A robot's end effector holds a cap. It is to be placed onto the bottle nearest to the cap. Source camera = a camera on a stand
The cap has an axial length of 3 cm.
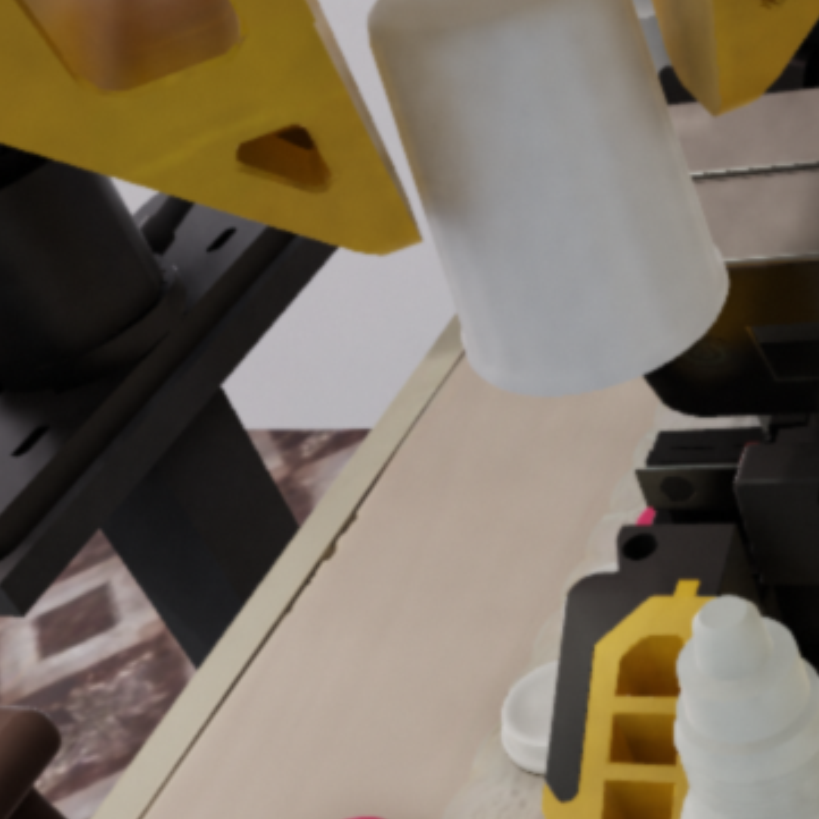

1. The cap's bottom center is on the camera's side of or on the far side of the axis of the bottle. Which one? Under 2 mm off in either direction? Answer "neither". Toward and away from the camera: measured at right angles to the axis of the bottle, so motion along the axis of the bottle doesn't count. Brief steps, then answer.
Bottom at [597, 316], bottle at [722, 611]
Gap along the axis ≈ 30.6 mm
Pushed straight on, it lands at [680, 569]
Its miss has a component of 52.9 px away from the camera
Scale that way ≈ 6.11 px/mm
Offset = 52.9 / 6.11 = 8.7 mm
=> far side

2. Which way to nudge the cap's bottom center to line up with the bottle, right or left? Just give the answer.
right
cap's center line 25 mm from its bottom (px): [507, 42]
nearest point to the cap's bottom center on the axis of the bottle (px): [643, 353]
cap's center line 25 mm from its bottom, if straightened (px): [507, 40]
